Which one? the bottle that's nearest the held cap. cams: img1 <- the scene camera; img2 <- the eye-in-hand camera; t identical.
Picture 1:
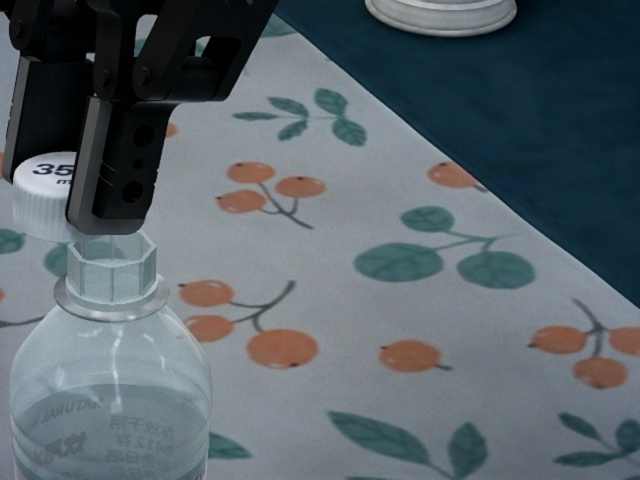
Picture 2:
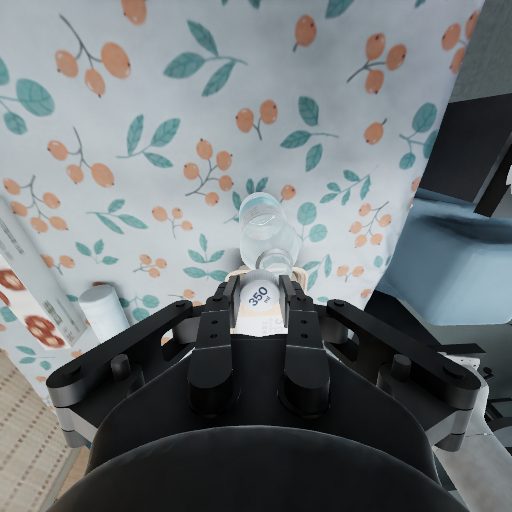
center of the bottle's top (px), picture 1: (111, 245)
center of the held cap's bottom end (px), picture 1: (66, 219)
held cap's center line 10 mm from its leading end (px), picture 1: (66, 187)
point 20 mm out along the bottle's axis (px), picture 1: (112, 182)
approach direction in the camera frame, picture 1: [-0.04, 0.87, 0.49]
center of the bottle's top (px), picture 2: (277, 275)
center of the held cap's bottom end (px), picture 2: (258, 284)
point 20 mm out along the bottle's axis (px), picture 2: (281, 291)
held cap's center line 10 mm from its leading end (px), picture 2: (259, 293)
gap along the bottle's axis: 3 mm
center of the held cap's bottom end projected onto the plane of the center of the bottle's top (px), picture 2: (258, 282)
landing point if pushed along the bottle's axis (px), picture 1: (66, 228)
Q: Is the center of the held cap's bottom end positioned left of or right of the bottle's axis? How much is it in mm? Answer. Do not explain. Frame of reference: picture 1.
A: left, 13 mm
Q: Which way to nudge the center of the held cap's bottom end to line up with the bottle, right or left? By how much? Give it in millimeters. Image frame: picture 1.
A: right, 13 mm
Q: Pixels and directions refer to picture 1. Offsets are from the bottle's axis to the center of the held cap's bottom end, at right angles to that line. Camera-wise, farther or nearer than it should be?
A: Farther
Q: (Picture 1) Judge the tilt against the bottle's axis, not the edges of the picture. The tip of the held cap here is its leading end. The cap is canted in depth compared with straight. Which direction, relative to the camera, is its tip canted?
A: Toward the camera
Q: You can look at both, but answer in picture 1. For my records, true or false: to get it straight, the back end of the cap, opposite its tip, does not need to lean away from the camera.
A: True
